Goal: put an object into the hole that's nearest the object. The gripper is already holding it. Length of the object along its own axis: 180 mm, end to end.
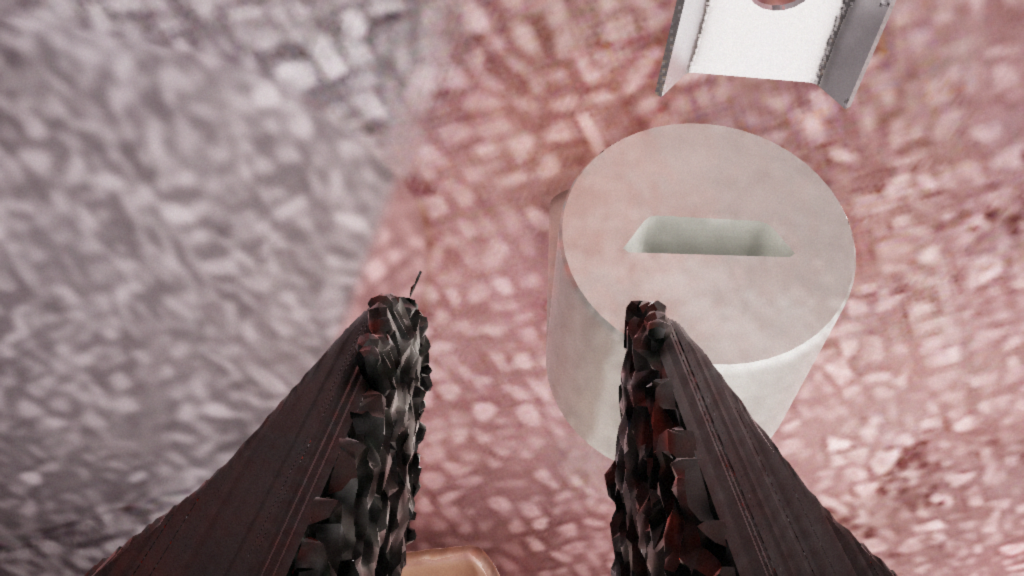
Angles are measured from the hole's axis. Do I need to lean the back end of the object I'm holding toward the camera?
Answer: Yes.
